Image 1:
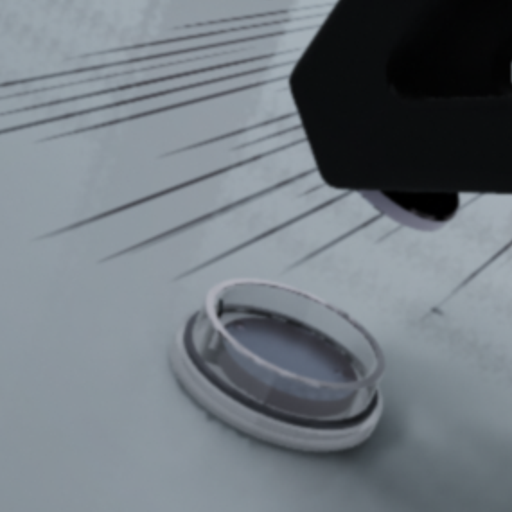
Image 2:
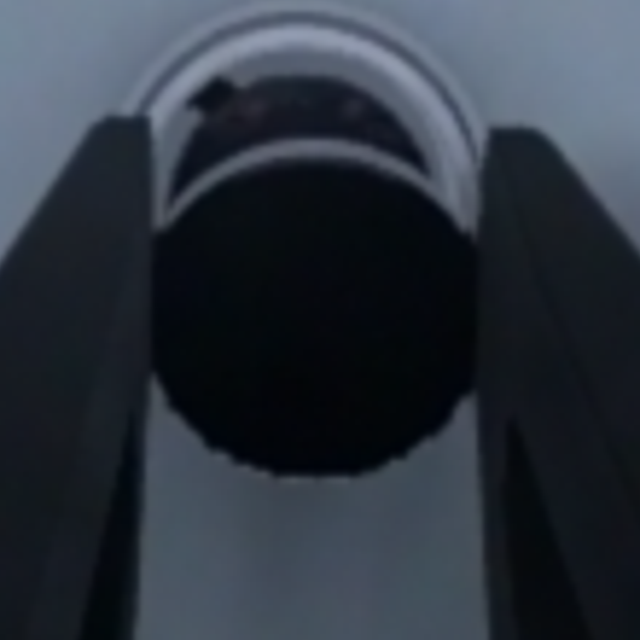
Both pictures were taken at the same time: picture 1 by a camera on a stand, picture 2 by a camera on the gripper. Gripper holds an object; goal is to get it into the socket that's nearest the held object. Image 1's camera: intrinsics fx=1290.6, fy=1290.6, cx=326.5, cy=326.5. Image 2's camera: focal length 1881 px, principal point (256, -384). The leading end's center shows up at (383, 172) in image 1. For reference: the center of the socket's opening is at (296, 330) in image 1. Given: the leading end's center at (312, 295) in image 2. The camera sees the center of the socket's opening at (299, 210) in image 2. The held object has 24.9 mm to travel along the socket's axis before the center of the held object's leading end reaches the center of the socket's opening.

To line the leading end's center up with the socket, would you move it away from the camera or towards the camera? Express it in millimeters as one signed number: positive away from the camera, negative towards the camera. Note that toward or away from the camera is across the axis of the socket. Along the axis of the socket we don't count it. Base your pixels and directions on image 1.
+0.5

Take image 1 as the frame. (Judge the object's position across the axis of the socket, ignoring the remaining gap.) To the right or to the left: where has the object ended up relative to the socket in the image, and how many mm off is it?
To the right, 1.9 mm

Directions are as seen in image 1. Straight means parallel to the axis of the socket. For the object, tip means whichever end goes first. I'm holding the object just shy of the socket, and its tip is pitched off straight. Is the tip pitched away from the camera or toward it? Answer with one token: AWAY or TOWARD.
AWAY

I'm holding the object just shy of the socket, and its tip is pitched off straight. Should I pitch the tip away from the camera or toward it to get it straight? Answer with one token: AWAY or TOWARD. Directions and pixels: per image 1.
TOWARD

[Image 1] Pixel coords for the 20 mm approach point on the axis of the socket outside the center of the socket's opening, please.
(354, 199)

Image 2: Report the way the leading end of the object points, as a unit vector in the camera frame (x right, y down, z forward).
[0.01, -0.16, 0.99]

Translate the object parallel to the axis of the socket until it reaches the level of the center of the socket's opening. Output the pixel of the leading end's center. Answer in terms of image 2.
(304, 238)

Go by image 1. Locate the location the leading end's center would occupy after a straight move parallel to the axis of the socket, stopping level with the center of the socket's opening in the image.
(309, 338)
